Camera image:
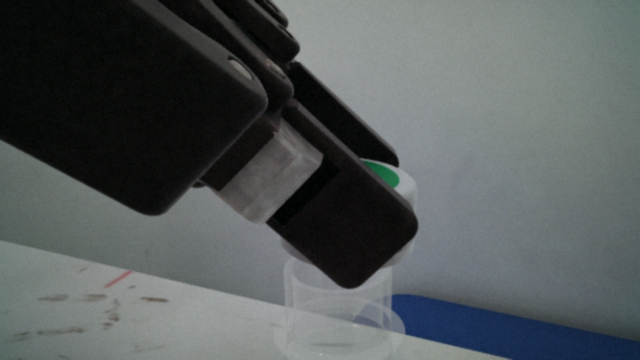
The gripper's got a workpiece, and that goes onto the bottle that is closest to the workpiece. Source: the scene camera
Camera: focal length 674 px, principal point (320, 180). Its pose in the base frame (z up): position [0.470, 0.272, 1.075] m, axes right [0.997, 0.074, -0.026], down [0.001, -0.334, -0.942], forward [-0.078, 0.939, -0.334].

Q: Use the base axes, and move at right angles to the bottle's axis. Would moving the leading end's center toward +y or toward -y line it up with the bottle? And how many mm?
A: -y, 6 mm
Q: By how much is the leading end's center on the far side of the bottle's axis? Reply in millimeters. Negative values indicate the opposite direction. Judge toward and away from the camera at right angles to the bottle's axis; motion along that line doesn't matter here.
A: +6
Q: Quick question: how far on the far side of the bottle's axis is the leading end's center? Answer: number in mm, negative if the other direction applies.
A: +6
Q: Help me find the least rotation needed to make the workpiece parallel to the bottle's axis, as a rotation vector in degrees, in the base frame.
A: [-1, -5, 0]
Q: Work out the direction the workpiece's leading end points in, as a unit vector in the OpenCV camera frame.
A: [-0.06, 0.93, 0.35]
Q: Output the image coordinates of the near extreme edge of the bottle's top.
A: (337, 293)
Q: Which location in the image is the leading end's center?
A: (345, 239)
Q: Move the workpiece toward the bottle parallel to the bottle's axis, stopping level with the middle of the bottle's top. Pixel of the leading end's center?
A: (345, 255)
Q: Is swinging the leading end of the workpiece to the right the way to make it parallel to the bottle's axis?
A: Yes
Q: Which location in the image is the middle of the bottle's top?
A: (337, 266)
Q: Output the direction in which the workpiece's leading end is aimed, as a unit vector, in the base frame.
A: [-0.08, 0.01, -1.00]
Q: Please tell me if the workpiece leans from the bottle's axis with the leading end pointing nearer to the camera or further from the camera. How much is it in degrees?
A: Further, 1°
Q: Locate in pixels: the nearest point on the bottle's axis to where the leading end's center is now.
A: (337, 250)
